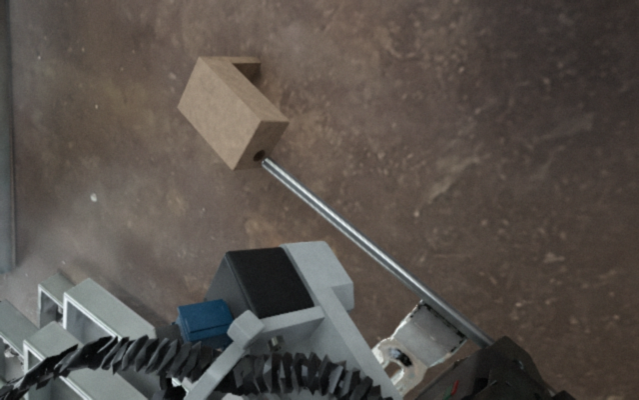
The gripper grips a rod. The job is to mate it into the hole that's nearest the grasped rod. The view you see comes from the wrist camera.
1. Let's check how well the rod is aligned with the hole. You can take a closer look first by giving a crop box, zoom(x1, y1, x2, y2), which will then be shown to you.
zoom(230, 140, 330, 240)
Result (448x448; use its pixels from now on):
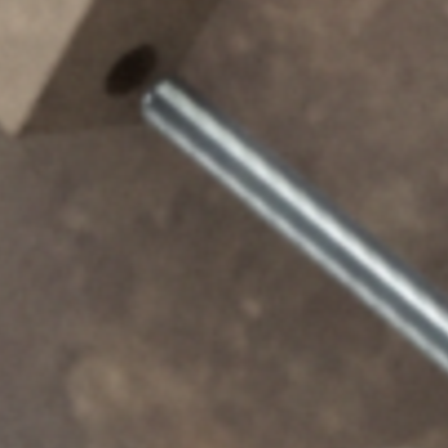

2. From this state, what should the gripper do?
Tilt the rod's rear end 7.2° left and 3.6° toward the camera, pivoting on its leading end. Move the rod 0.31 cm toward the camera. Then slide it straight in.

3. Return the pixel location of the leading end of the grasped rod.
(156, 92)

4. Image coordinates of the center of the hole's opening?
(132, 70)

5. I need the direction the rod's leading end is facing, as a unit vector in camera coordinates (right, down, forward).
[-0.75, -0.61, 0.24]

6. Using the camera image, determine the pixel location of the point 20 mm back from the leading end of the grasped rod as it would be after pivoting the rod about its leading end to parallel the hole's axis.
(252, 196)

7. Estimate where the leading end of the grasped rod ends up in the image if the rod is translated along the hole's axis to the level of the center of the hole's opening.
(142, 77)
